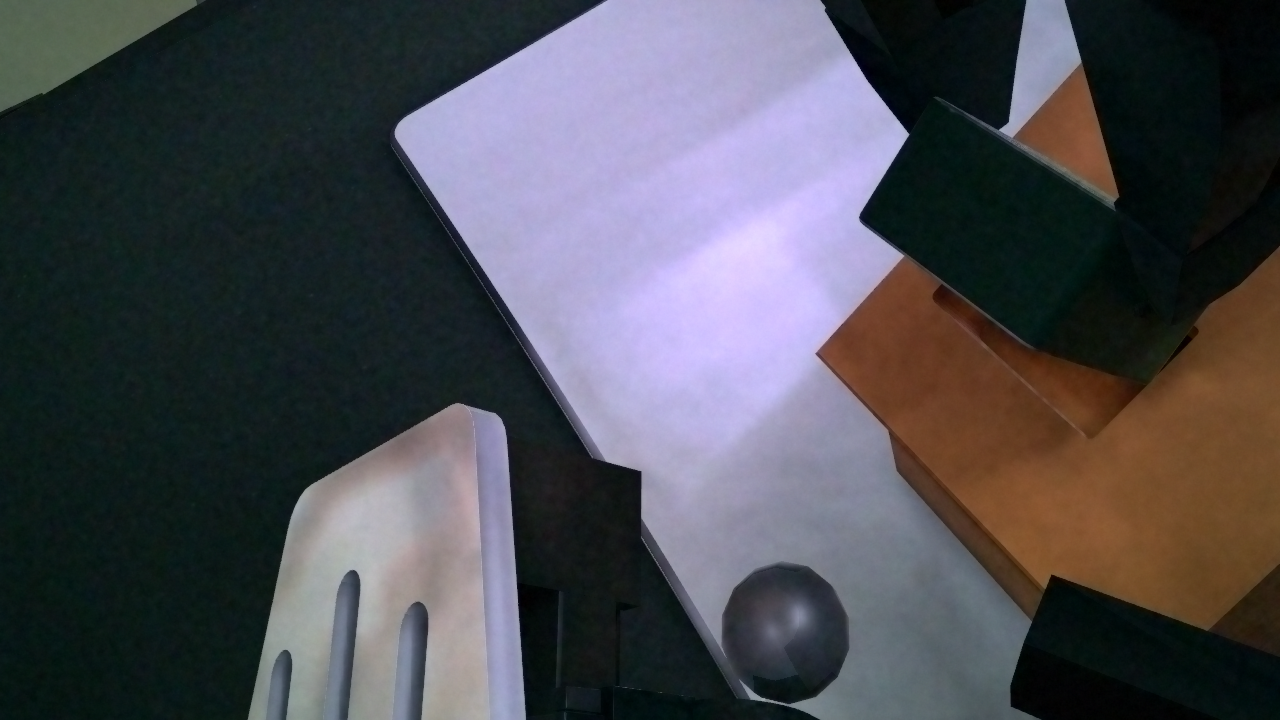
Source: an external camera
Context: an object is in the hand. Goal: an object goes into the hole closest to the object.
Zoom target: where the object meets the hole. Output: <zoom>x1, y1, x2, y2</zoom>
<zoom>680, 0, 1280, 600</zoom>
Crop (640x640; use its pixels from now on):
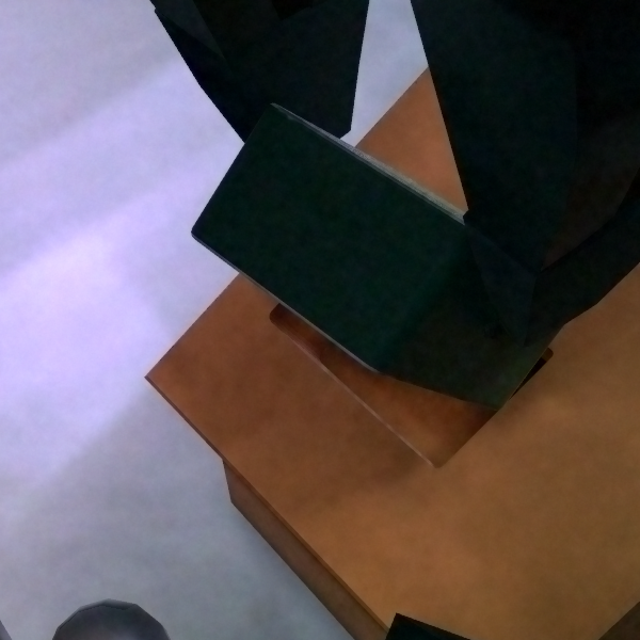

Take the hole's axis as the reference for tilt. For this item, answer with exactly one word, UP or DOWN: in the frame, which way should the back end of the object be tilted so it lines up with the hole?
UP

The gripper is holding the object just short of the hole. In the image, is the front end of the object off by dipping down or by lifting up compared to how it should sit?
up

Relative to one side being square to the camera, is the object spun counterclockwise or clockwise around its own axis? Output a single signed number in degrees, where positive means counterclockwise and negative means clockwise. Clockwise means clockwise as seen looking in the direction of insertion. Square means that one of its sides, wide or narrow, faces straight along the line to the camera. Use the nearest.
-8

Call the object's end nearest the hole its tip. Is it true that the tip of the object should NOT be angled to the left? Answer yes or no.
no

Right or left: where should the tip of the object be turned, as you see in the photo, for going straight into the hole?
left

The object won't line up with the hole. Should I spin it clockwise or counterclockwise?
Spin it 4° clockwise.

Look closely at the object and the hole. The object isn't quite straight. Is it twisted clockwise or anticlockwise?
anticlockwise

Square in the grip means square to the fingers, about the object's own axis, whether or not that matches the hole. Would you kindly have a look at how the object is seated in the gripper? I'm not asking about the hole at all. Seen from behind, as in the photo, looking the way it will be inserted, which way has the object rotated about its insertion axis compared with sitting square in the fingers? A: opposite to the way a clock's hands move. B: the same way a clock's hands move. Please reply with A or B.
A

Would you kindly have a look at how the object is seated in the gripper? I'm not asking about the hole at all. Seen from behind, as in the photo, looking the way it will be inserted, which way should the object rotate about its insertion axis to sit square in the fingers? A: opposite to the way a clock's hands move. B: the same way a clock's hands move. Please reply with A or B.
B
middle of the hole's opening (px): [400, 333]
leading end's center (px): [449, 288]
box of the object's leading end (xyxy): [324, 172, 595, 416]
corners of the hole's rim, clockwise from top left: [368, 206], [557, 351], [436, 472], [265, 317]
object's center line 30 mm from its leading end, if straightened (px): [376, 206]
